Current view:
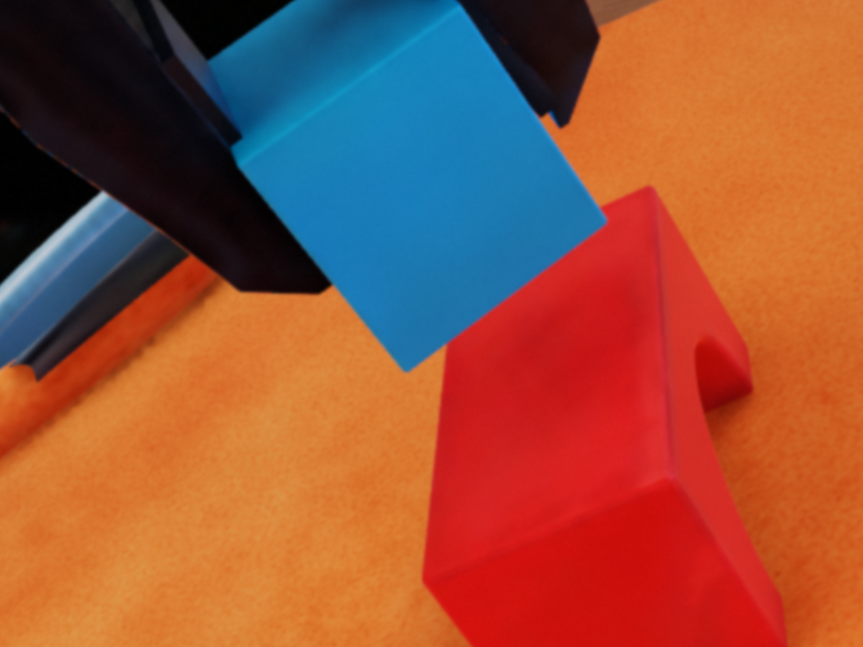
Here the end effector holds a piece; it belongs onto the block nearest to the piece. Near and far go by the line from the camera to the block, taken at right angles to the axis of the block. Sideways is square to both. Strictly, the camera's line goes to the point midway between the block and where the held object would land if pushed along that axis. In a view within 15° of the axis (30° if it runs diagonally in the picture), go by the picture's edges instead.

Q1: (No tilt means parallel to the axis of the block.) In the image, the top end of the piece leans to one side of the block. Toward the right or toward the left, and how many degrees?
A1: Toward the left, 3°
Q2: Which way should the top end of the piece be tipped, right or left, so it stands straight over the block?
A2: It should be tipped right.
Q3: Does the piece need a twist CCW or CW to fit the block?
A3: It needs a 20° twist CW.
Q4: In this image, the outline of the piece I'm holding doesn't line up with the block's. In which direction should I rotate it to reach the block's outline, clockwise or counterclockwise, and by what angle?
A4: Clockwise, 20°.
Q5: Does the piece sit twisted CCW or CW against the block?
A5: It sits twisted 20° CCW.
